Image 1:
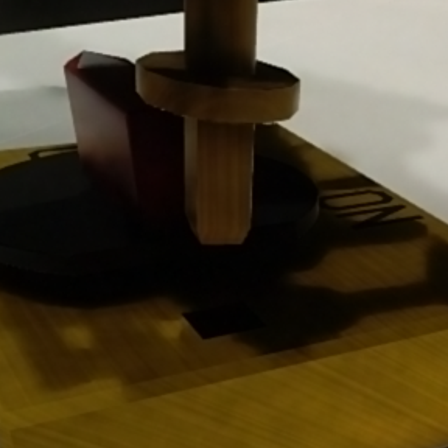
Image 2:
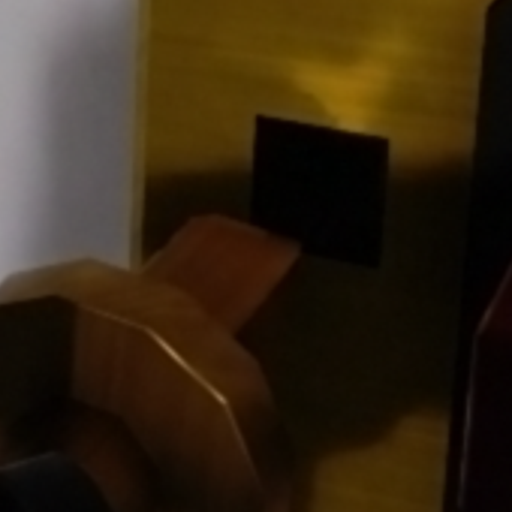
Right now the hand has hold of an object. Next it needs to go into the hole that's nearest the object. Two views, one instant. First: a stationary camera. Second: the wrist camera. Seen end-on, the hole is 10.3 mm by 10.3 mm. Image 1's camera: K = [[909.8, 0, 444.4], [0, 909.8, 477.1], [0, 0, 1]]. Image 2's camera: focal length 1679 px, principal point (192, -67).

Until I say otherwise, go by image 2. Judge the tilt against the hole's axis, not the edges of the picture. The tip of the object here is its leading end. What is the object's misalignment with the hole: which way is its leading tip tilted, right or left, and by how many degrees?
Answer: Right, 3 degrees

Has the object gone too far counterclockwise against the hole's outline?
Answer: No

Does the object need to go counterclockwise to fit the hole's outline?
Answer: Yes

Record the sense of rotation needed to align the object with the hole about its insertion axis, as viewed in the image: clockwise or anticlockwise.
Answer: anticlockwise

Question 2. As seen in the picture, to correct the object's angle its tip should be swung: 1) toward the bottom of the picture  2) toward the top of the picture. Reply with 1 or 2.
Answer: 1

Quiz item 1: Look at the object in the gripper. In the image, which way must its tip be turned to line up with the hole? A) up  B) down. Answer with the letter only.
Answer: B
